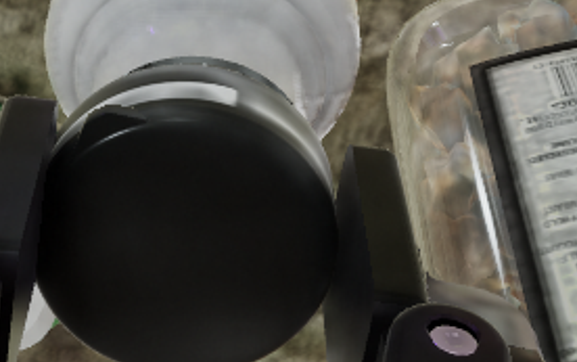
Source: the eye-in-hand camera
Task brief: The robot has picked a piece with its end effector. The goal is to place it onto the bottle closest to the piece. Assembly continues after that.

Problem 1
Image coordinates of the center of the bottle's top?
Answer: (195, 149)
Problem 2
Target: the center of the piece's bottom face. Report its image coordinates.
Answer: (188, 193)
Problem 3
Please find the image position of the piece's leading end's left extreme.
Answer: (43, 182)
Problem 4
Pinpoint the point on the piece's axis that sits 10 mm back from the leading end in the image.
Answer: (183, 234)
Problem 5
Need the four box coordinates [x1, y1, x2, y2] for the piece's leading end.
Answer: [43, 62, 332, 315]
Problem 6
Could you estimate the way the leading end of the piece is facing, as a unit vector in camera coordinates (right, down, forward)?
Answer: [0.00, -0.33, 0.94]
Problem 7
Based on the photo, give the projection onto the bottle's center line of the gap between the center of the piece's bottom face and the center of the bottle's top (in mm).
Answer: 5.3
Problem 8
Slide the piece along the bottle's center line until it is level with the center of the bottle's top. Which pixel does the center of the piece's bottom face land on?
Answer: (190, 168)
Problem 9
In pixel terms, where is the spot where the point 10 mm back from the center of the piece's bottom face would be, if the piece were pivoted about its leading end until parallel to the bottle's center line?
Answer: (184, 244)
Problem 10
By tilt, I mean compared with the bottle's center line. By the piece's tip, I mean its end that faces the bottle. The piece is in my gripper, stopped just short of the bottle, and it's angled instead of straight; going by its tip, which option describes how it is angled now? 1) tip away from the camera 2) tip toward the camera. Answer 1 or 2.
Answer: 1
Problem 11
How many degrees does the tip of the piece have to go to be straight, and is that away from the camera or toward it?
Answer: 9°, toward the camera
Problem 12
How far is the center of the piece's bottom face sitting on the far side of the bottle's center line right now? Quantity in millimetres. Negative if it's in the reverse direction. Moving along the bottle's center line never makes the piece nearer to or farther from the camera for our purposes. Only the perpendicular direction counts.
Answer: 3.5
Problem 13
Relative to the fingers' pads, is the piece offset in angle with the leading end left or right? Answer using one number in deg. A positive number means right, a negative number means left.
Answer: 1
